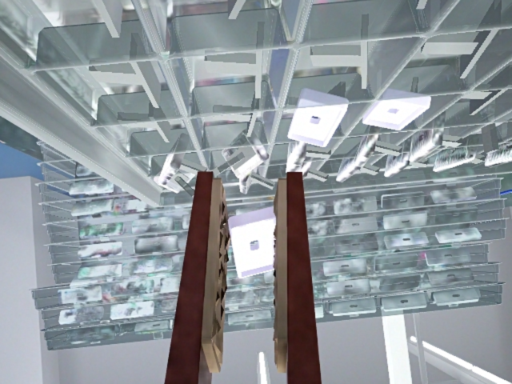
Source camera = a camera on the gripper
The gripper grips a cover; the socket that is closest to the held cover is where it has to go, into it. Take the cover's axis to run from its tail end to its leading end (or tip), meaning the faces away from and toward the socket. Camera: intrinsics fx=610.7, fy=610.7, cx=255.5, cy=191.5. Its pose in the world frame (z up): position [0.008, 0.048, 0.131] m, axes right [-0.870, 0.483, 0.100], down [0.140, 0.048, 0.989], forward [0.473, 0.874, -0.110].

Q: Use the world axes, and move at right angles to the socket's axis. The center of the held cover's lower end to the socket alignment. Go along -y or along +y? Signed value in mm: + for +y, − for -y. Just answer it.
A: -3
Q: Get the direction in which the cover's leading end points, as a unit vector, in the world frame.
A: [0.32, 0.25, -0.92]
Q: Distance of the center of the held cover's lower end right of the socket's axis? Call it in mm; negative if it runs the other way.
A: 2
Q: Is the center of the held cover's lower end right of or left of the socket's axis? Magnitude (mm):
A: 2 mm right
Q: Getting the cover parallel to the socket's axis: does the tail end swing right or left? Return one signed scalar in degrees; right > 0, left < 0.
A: -9
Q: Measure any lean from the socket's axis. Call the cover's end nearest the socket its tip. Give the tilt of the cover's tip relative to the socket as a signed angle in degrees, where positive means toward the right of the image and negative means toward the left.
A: -9°
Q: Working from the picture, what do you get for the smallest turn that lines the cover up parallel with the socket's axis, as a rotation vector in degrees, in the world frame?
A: [-15, 19, 0]
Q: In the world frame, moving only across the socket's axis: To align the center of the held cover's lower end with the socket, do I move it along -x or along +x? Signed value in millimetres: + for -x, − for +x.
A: -1
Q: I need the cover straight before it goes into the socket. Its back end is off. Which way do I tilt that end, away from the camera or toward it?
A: Away from the camera.
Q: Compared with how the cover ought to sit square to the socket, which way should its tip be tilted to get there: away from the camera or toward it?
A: Toward it
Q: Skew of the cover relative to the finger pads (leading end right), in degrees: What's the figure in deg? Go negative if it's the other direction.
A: -16
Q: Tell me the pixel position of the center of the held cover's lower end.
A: (253, 240)
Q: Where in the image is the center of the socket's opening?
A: (234, 132)
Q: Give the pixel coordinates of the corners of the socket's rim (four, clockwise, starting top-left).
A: (189, 119), (276, 111), (269, 143), (201, 150)
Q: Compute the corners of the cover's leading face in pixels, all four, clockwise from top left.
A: (226, 216), (273, 205), (274, 259), (236, 269)
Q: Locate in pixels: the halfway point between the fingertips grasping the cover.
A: (251, 200)
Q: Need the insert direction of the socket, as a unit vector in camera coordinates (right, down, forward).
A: [-0.10, -0.99, 0.11]
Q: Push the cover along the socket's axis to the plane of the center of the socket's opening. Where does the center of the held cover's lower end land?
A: (242, 133)
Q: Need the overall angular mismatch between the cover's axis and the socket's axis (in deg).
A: 24
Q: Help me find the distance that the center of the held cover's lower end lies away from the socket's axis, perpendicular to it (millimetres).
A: 3
